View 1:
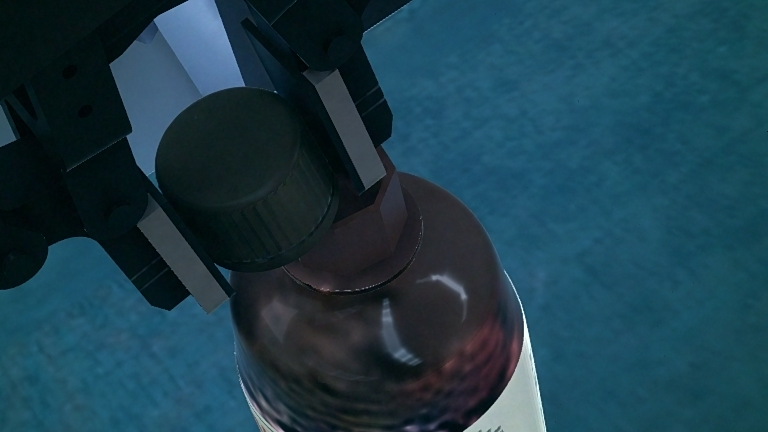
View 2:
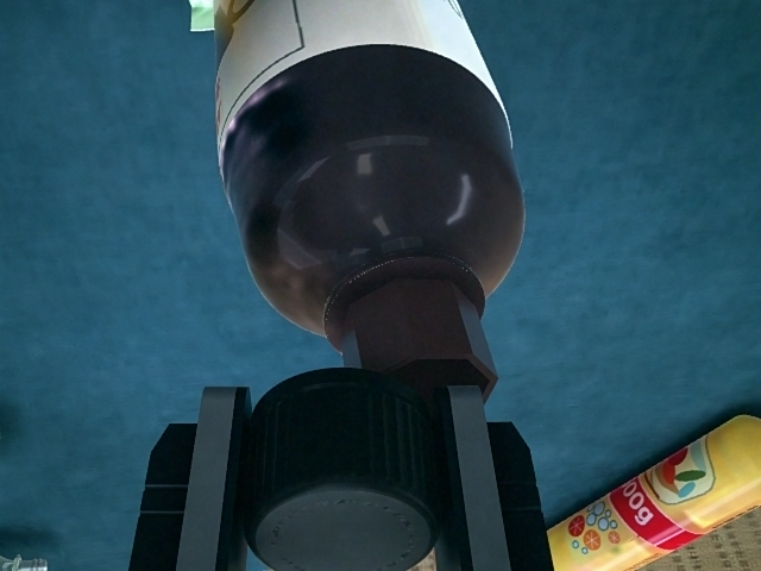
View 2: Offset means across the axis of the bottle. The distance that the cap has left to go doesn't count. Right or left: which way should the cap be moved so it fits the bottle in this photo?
right
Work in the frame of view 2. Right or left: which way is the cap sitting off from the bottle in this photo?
left
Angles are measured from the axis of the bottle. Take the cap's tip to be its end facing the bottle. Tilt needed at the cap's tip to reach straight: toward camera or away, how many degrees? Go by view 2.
Toward, 6°
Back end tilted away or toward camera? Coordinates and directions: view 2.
toward
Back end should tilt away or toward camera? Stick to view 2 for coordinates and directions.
away
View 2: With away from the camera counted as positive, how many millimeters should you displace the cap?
2.2 mm
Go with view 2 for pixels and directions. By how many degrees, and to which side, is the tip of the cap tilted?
6° to the right
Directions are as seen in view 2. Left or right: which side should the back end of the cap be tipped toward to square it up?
Right
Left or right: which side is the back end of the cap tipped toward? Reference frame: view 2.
Left
